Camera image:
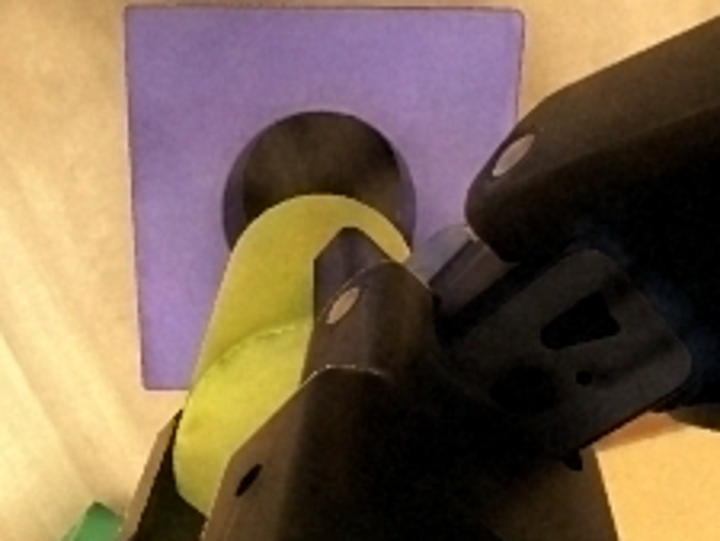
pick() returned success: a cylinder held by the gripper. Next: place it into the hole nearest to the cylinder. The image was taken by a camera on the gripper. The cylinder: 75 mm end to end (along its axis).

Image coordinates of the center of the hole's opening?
(319, 214)
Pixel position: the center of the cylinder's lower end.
(320, 290)
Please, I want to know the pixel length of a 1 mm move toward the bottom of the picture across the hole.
5.1
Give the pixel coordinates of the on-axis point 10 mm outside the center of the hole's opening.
(320, 222)
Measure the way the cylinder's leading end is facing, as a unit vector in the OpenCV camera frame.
[0.02, -0.42, 0.91]
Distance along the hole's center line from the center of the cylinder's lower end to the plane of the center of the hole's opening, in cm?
Hard to tell when looking along the axis: roughly 0.2 to 2.1 cm. A look from the side would help.
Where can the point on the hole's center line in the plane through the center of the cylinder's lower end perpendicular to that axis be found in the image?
(320, 218)
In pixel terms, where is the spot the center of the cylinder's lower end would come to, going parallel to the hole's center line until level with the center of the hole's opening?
(320, 284)
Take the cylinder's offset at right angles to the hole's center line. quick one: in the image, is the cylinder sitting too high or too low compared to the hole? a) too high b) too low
b
